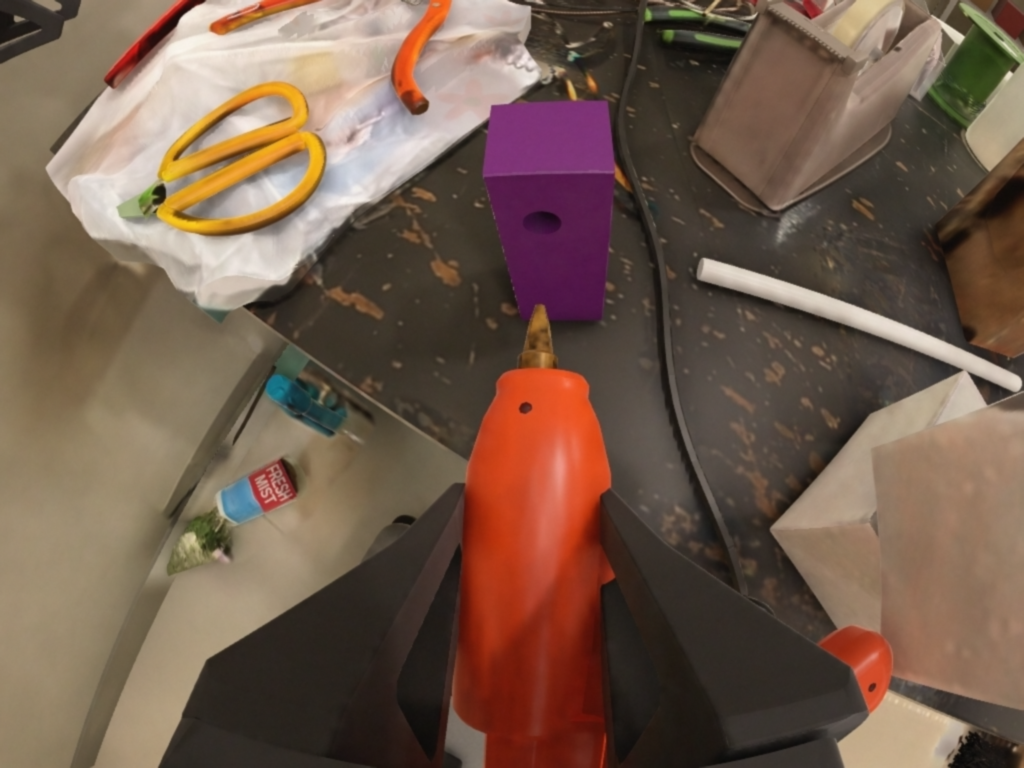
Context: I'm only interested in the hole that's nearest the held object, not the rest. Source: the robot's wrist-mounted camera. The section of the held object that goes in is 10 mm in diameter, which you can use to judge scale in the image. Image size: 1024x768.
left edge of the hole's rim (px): [522, 222]
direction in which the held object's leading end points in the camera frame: [0.06, -0.97, 0.22]
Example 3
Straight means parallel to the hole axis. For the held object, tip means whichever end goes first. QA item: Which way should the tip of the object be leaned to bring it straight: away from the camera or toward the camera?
The tip should be leaned 4° away from the camera.
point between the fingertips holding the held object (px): [530, 503]
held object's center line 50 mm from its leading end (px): [530, 504]
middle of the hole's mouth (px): [542, 223]
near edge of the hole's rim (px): [542, 211]
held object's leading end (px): [539, 305]
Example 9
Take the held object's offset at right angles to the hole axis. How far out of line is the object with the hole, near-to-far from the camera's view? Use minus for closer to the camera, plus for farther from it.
-2.5 mm
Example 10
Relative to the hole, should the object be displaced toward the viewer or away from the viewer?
Away from the viewer
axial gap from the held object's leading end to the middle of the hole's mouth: 28.5 mm
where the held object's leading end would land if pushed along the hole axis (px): [542, 218]
